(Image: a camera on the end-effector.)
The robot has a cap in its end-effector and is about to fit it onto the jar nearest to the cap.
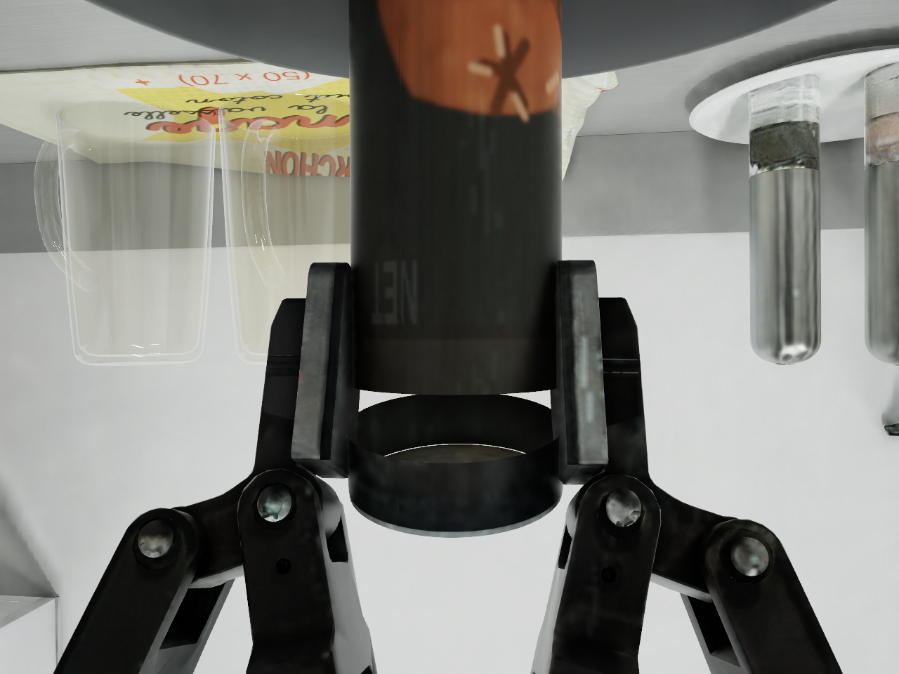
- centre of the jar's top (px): [456, 385]
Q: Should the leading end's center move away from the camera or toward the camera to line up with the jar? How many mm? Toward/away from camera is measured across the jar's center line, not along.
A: Unclear from this view: somewhere between 0.0 mm and 11.0 mm away. A closer look or another angle would help.
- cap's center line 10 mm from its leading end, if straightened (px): [454, 475]
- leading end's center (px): [454, 422]
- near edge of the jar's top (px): [457, 395]
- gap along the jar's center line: 6.5 mm
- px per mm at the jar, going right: 5.2
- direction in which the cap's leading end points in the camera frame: [-0.02, -0.98, -0.20]
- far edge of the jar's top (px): [456, 378]
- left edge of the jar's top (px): [351, 386]
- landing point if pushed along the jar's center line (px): [454, 387]
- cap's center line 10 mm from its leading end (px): [455, 472]
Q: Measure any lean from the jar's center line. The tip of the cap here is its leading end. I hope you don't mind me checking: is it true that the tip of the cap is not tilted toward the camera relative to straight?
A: No
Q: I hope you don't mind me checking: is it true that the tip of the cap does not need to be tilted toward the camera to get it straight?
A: Yes
